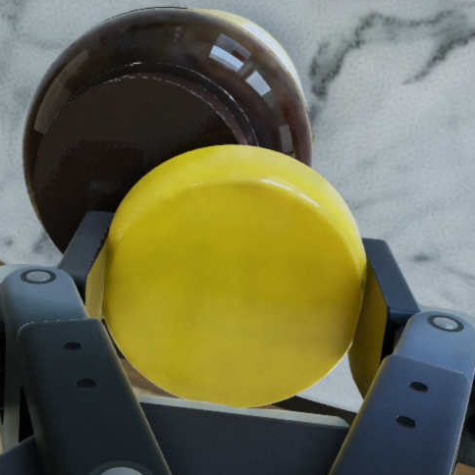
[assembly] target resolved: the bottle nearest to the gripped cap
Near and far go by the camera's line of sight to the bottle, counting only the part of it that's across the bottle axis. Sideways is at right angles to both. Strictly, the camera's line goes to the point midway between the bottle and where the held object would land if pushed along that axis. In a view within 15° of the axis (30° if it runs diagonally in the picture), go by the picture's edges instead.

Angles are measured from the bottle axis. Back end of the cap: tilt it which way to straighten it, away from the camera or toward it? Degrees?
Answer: Toward the camera, 8°

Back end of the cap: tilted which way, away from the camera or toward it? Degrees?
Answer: Away from the camera, 8°

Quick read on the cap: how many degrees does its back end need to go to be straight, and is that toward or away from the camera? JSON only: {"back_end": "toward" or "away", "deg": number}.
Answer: {"back_end": "toward", "deg": 8}

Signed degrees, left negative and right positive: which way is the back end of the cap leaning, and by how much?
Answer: +7°

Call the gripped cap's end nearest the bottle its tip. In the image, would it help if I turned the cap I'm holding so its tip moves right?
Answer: Yes

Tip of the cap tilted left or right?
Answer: Left

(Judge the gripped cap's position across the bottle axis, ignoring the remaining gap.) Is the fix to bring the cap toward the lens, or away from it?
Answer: Toward the lens, 5.7 mm.

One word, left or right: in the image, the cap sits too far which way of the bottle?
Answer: right

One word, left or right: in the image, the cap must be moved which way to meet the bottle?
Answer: left
